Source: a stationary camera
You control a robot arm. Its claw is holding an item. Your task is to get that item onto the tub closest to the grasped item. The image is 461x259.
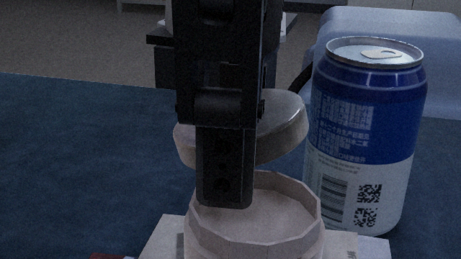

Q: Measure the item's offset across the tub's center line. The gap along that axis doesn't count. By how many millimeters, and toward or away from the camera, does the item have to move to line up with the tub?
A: 33.1 mm toward the camera.

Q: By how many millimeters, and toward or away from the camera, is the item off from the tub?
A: 33.1 mm away from the camera.

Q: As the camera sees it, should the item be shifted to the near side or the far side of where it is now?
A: the near side

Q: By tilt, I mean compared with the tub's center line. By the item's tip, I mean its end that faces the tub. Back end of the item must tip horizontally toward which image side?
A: Right

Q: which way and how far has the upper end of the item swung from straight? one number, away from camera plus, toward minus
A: +2°

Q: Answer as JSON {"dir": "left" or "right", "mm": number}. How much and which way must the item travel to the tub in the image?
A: {"dir": "right", "mm": 6.2}

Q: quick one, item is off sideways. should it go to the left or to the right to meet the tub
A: to the right

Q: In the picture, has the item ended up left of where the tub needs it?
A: Yes
